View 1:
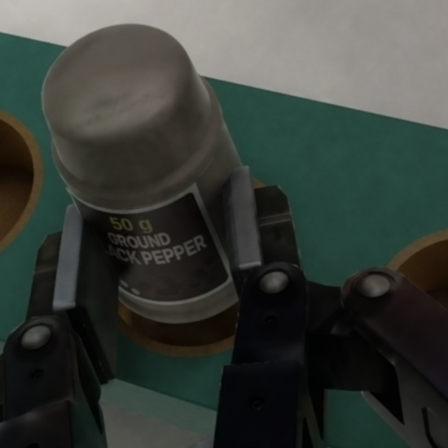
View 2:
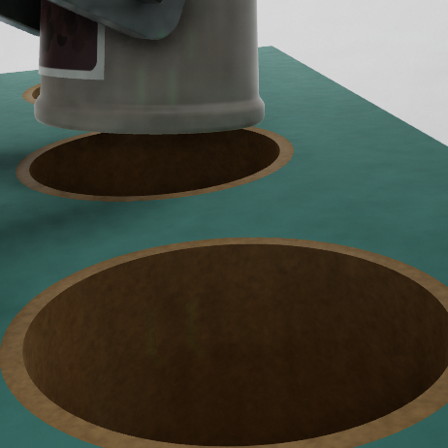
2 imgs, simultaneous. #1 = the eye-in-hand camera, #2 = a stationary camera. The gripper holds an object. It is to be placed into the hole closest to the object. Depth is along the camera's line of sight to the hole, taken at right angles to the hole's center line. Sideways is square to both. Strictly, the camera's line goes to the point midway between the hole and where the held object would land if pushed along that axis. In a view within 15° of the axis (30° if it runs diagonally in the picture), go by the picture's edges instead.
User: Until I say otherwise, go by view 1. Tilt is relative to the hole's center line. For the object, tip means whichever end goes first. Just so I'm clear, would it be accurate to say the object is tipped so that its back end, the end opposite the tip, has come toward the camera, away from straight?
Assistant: No

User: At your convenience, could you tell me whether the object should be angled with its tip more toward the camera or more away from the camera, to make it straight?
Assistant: Away
